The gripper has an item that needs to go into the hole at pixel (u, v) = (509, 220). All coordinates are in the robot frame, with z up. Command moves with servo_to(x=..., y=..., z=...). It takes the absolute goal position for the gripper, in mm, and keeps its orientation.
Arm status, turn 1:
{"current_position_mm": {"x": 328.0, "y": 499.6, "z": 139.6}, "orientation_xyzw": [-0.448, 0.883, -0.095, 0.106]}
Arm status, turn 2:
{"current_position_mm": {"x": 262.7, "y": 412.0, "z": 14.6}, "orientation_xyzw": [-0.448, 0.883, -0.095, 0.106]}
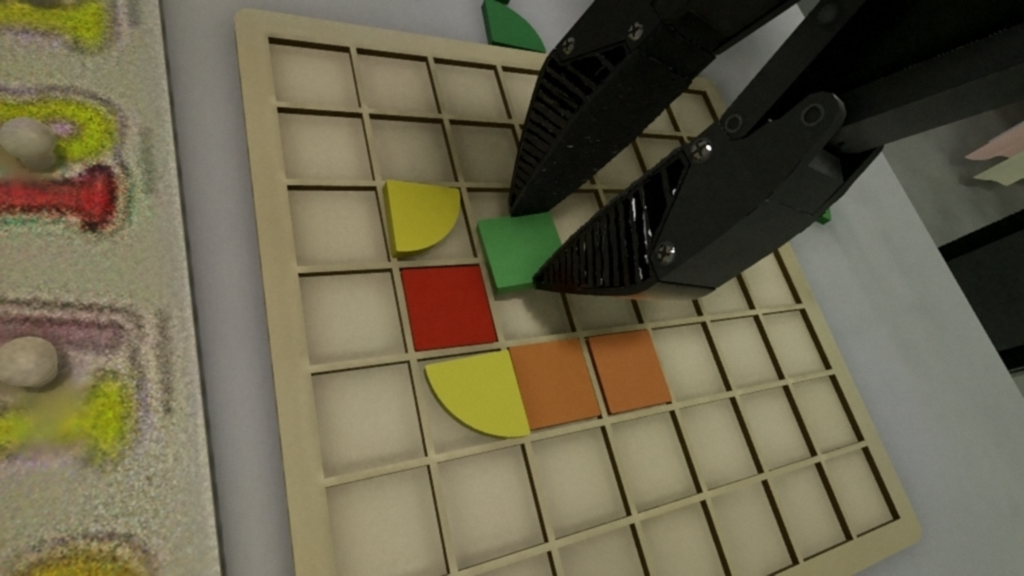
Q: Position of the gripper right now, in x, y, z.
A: {"x": 262.7, "y": 412.0, "z": 14.6}

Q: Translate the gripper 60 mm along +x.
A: servo_to(x=322.7, y=412.0, z=14.6)
